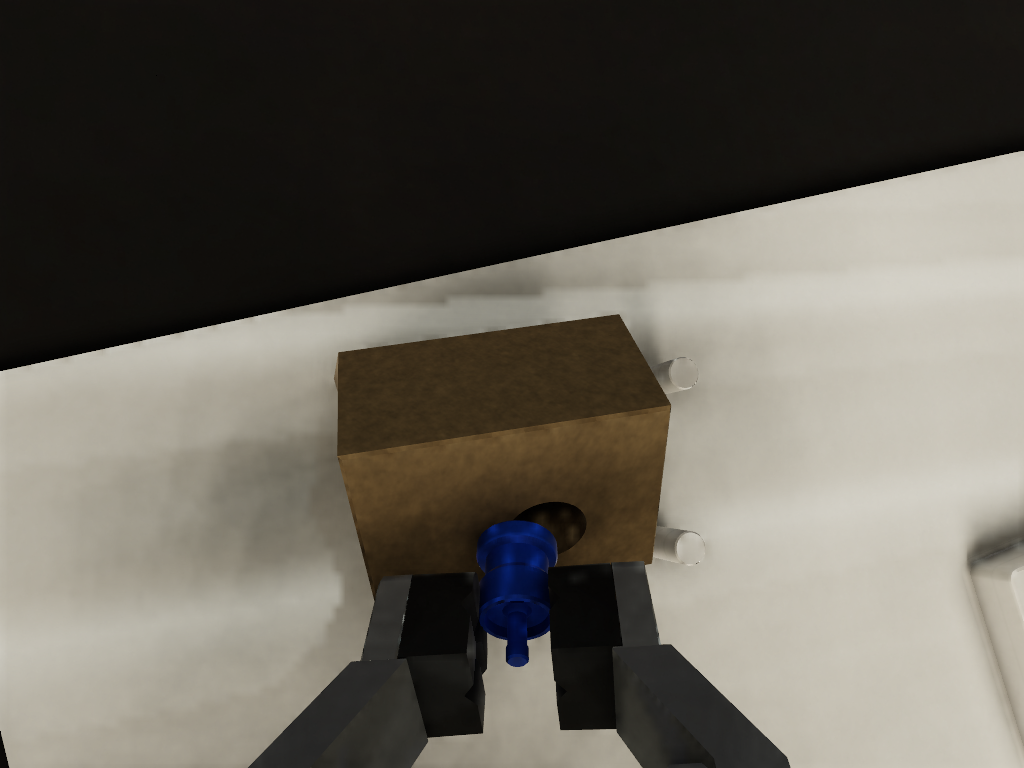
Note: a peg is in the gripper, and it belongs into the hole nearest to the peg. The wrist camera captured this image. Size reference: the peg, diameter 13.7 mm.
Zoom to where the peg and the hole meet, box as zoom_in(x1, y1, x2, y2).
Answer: zoom_in(350, 480, 620, 750)
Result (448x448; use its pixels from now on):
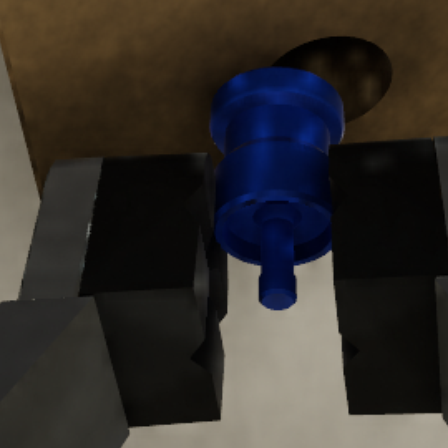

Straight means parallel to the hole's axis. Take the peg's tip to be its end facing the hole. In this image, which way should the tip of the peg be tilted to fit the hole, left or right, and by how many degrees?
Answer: Left, 10.9 degrees
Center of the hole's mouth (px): [326, 84]
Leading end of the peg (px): [277, 107]
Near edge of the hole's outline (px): [315, 39]
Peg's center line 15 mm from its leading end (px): [277, 236]
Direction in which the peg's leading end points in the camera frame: [0.00, -0.63, 0.77]
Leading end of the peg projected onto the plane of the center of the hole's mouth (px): [274, 95]
